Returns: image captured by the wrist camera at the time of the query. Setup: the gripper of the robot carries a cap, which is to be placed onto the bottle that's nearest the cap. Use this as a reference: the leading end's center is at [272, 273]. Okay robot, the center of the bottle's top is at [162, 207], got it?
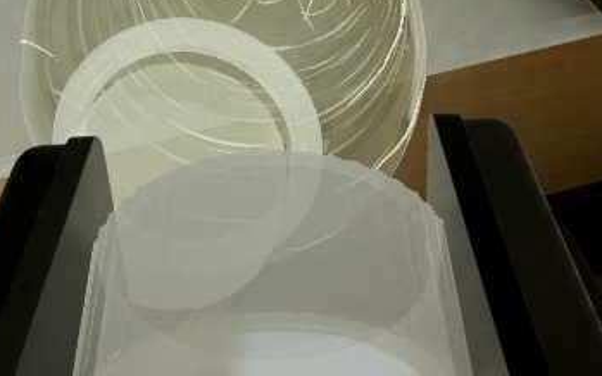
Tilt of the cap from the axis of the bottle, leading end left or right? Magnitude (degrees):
10° left
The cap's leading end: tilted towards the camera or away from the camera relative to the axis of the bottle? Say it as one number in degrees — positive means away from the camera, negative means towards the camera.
-21
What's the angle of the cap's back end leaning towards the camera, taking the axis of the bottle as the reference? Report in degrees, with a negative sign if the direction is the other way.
-21
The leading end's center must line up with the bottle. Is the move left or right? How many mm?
11.2 mm left
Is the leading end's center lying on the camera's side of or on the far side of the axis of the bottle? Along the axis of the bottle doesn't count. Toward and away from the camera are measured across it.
camera's side
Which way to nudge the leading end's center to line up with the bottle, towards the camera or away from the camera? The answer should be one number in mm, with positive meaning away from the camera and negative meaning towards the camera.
5.9
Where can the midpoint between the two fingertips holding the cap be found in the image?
[273, 215]
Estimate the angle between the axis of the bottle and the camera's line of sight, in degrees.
29
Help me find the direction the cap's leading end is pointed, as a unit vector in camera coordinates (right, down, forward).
[0.00, -0.62, 0.79]
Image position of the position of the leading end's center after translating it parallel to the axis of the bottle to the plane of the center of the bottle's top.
[284, 186]
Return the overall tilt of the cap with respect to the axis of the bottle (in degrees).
23
